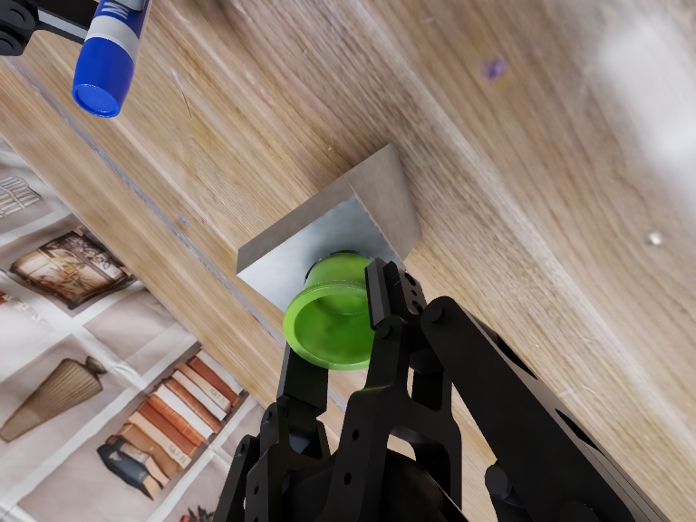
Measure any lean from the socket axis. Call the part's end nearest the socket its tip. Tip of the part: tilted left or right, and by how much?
Right by 14°
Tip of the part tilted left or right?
Right
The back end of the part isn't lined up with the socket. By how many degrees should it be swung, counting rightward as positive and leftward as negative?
+14°
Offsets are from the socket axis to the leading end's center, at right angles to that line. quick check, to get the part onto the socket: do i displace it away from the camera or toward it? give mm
away from the camera, 6 mm
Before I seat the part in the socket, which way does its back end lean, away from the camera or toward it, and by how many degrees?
Toward the camera, by 8 degrees.
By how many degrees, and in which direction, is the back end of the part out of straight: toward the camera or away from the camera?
8°, toward the camera
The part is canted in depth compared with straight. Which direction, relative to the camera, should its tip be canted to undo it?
Toward the camera
